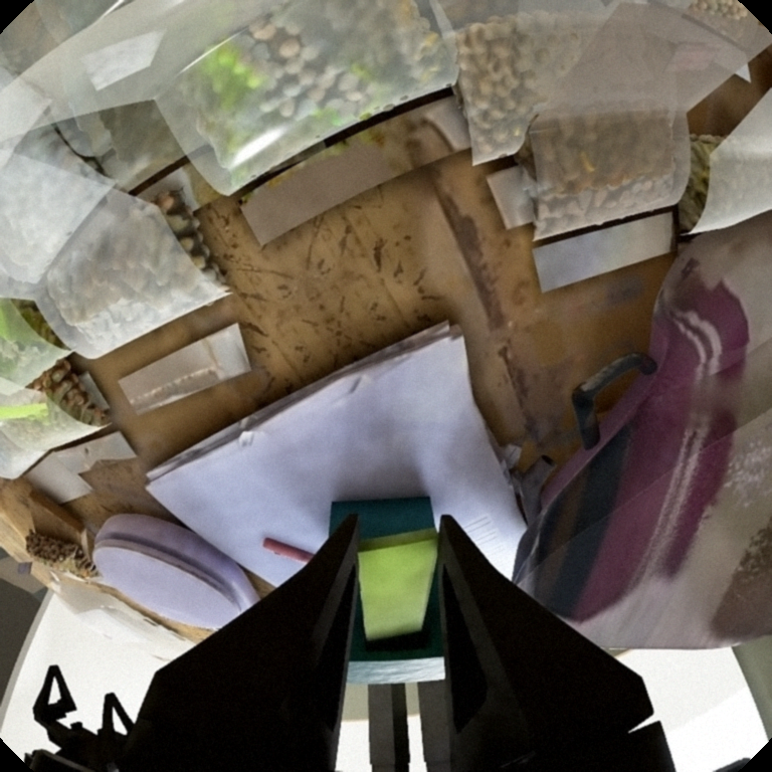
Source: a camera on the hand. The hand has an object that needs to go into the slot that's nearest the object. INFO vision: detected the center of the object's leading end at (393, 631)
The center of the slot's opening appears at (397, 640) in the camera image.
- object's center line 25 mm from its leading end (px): (394, 610)
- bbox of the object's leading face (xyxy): [365, 621, 421, 641]
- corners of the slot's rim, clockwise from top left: (362, 631), (430, 628), (432, 648), (362, 651)
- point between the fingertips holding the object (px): (399, 528)
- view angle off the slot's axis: 19°
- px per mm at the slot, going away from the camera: 1.9
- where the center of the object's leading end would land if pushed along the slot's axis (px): (393, 632)

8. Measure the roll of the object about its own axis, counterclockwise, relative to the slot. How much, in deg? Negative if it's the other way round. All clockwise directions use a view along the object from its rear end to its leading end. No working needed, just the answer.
+10

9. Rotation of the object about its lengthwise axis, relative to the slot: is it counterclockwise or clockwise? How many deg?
10° counterclockwise

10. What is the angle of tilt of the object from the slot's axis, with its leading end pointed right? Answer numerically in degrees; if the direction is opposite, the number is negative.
-1

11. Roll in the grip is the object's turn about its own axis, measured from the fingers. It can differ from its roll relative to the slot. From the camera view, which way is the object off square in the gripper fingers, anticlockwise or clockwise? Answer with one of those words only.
anticlockwise

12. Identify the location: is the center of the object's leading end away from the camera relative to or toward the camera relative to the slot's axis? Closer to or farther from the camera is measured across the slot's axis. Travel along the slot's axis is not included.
away

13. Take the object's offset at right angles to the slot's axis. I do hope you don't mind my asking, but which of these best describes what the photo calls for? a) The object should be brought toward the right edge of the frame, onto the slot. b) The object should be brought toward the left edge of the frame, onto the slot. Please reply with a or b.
a

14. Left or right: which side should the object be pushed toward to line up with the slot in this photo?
right
